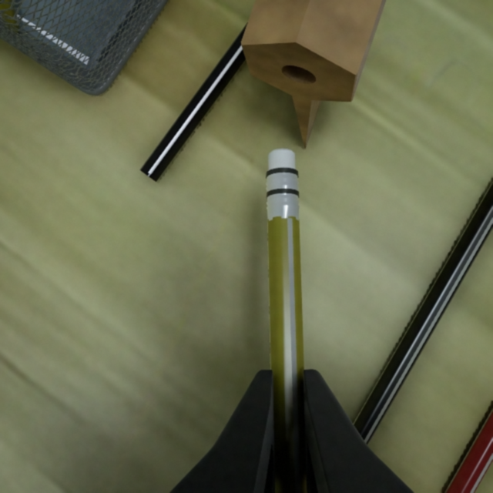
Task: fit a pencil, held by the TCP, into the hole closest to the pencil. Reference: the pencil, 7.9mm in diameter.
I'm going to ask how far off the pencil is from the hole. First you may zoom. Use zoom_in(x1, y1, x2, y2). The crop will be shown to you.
zoom_in(170, 40, 470, 340)
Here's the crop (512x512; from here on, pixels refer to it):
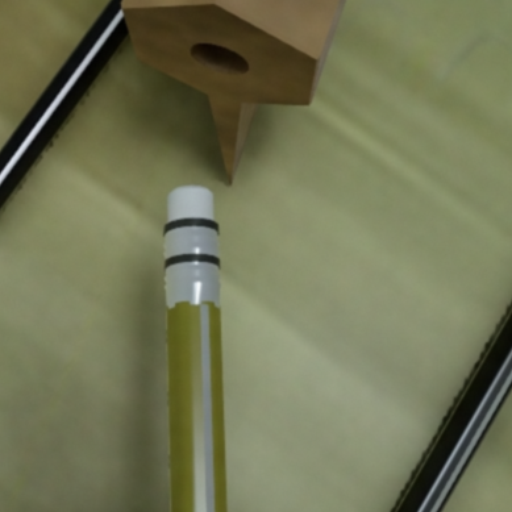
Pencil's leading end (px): (190, 192)
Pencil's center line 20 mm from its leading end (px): (193, 328)
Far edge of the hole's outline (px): (215, 71)
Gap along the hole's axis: 17.8 mm
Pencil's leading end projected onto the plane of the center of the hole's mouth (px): (229, 77)
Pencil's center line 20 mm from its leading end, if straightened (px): (145, 323)
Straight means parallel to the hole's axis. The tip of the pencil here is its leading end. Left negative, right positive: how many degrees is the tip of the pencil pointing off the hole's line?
-19°
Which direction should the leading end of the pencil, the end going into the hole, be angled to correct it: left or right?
right
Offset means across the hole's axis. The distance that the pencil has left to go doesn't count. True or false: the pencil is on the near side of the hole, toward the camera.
False
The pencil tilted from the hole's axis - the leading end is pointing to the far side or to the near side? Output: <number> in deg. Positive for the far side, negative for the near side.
+9
